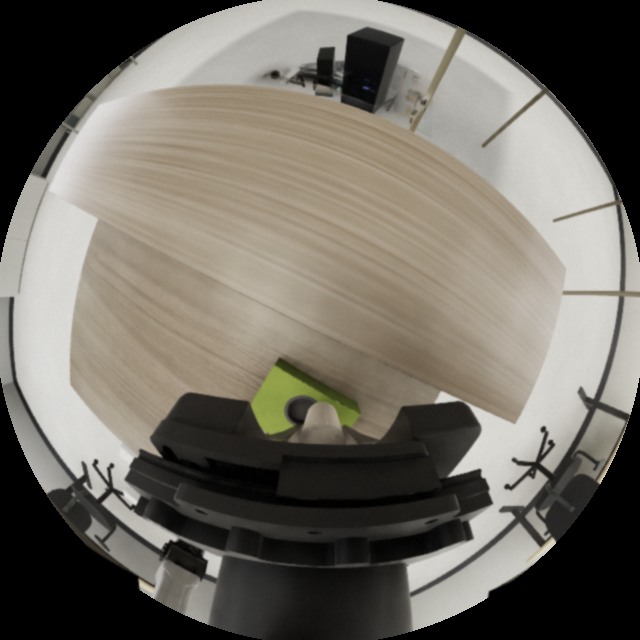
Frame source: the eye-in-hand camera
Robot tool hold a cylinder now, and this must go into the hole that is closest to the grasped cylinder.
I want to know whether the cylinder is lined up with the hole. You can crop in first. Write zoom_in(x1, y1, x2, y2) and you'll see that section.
zoom_in(230, 360, 410, 540)
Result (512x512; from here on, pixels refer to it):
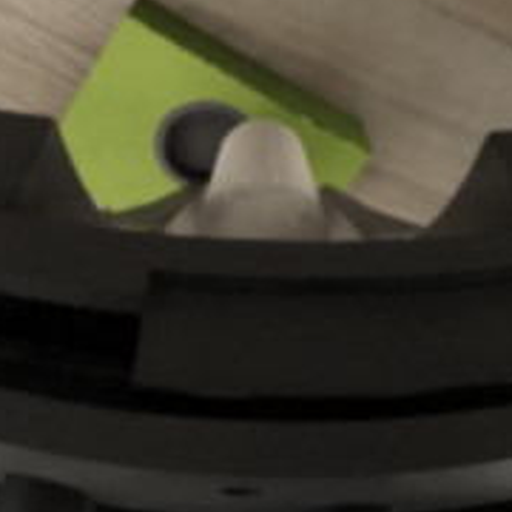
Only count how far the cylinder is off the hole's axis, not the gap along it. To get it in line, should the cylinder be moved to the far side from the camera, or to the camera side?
To the far side from the camera, 6 mm.
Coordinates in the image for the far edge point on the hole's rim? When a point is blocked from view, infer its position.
(205, 185)
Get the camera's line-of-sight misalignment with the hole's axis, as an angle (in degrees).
28.7
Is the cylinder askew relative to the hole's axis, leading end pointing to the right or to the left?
right
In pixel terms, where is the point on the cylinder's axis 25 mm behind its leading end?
(261, 174)
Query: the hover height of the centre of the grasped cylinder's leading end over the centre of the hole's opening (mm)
16
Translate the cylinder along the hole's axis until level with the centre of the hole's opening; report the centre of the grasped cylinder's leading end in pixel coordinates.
(261, 138)
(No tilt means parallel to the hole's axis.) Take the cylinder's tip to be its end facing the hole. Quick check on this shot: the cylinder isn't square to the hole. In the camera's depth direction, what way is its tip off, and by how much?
Away from the camera, 17.0°
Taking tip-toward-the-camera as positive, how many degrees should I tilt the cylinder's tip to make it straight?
17.0 degrees
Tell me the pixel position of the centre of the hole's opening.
(207, 148)
